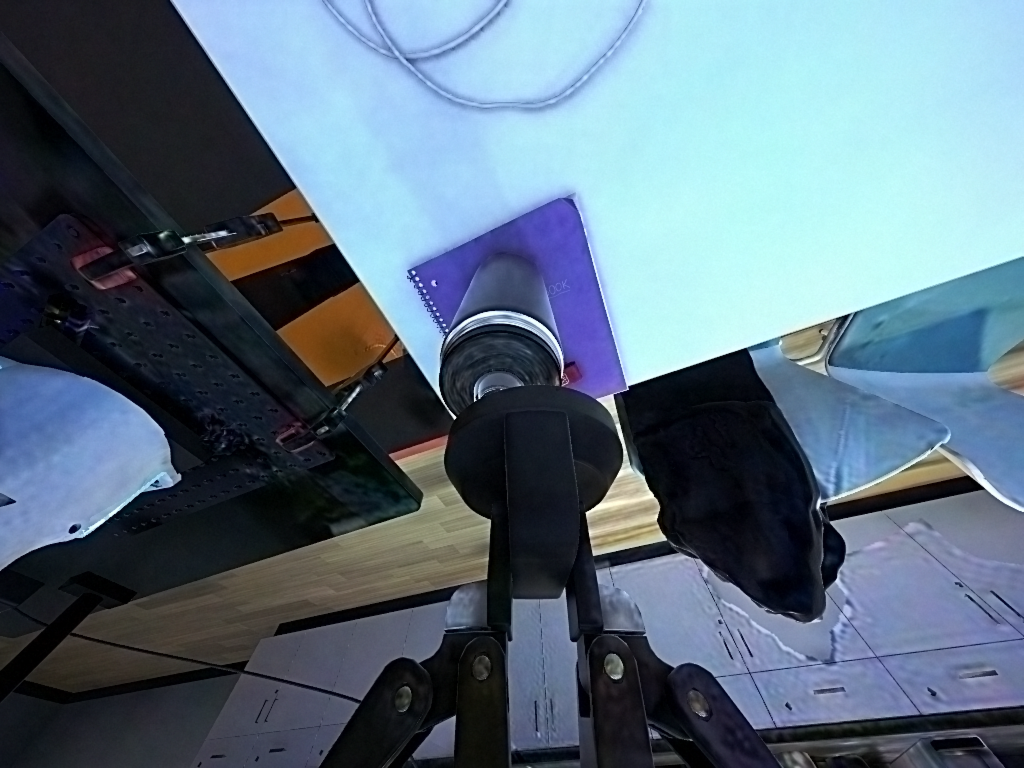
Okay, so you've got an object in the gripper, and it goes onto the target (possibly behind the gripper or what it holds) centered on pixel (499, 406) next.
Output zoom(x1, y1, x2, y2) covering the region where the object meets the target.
zoom(390, 360, 680, 650)
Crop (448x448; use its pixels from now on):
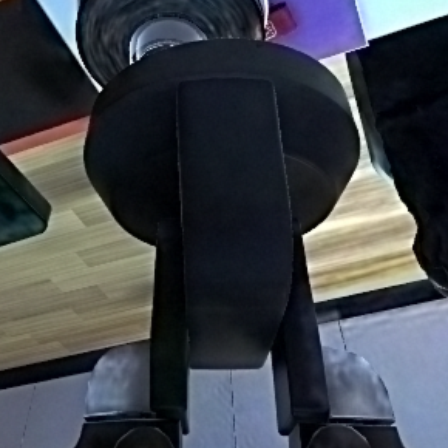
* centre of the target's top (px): (168, 72)
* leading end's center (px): (218, 131)
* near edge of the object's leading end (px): (226, 35)
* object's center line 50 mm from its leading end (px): (231, 315)
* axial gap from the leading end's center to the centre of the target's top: 34 mm
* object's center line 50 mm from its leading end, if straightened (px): (228, 297)
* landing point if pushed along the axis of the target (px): (214, 64)
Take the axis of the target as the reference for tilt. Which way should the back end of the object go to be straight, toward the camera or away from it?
Toward the camera, by 10°.
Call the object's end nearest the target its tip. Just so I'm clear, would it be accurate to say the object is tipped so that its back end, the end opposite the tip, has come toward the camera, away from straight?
No
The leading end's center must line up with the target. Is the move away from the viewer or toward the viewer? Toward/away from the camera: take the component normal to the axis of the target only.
away
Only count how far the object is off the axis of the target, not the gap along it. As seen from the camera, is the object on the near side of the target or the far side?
near
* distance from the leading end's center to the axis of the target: 17 mm
